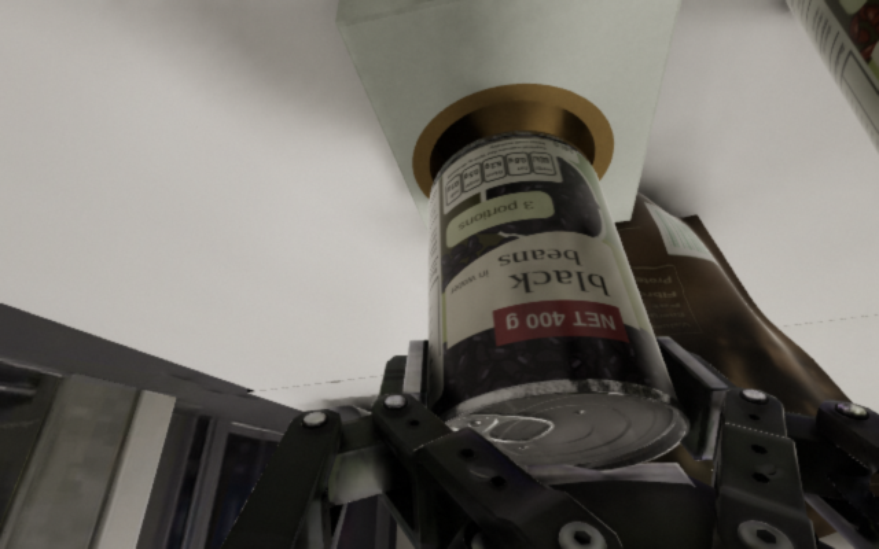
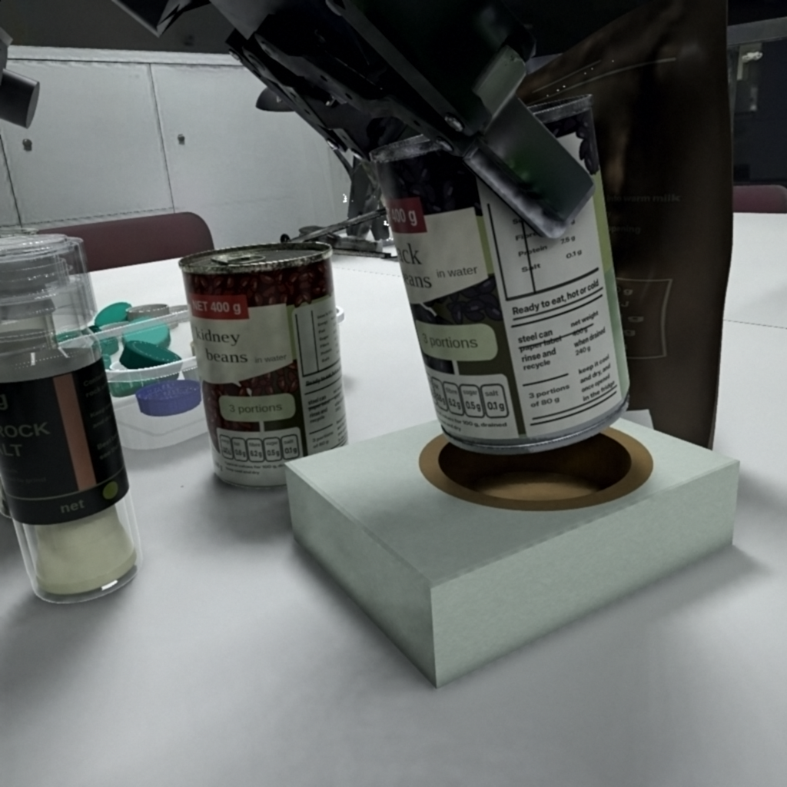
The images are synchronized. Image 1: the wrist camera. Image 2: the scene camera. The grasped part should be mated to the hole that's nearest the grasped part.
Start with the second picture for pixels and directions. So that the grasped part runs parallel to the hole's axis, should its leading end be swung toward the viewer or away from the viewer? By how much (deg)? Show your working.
If it were straight, the grasped part would be seen about 69° from end-on
It's seen about 66° from end-on
Its back end leans 69 - 66 = 3° toward the viewer, so its leading end points away from the viewer
Answer: 3° toward
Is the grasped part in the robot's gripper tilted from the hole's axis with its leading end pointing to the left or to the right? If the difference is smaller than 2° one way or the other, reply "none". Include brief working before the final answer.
Leading end at (532, 409)
50 mm back along its center line: (508, 285)
If it were straight, that would be at (531, 281)
The difference has a component of 22.8 px to the left
At about 2.8 px/mm, that's 22.8 / 2.8 = 8.1 mm
Its back end leans asin(8.1 / 50) = 9° that way, so its leading end points to the right
Answer: right
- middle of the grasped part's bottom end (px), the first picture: (511, 200)
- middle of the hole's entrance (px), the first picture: (510, 166)
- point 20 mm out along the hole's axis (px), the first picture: (513, 201)
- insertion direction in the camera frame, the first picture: [0.00, -0.88, 0.48]
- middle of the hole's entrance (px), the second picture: (532, 456)
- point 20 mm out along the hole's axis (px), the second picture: (532, 409)
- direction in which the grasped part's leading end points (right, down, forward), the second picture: [0.24, 0.91, 0.35]
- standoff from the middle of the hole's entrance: 20.1 mm
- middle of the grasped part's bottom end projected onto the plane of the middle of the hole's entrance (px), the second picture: (533, 457)
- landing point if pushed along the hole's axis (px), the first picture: (508, 165)
